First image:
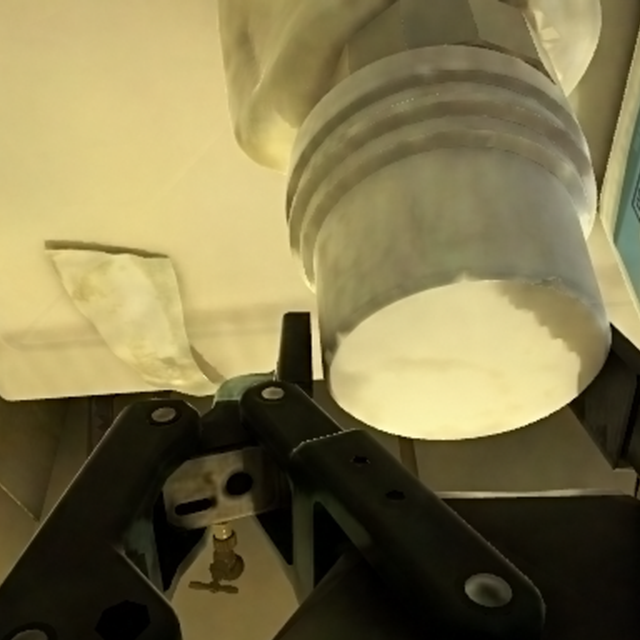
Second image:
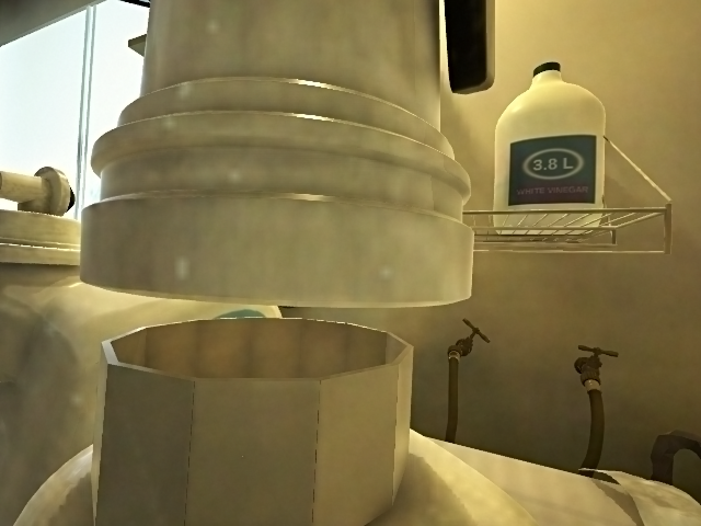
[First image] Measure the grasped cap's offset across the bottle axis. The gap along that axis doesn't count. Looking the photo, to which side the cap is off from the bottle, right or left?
Left

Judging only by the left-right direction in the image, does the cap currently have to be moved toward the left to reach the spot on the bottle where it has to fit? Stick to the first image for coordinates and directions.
No

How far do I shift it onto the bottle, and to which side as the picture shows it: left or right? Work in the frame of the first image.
5.4 mm to the right

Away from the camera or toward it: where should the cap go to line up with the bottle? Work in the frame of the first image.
Away from it

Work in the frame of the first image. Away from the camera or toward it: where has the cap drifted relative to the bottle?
Toward it

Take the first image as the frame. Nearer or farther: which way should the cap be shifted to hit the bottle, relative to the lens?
Farther
